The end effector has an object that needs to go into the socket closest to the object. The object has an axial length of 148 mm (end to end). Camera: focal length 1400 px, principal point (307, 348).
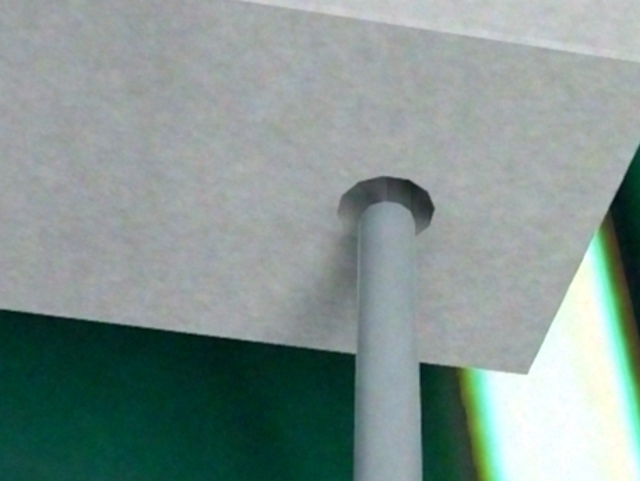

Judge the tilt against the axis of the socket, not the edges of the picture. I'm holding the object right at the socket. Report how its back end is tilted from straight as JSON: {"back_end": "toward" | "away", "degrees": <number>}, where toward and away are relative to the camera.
{"back_end": "toward", "degrees": 8}
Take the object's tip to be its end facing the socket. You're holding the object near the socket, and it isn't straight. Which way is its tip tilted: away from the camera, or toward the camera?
away
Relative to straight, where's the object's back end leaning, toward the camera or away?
It's leaning toward the camera.
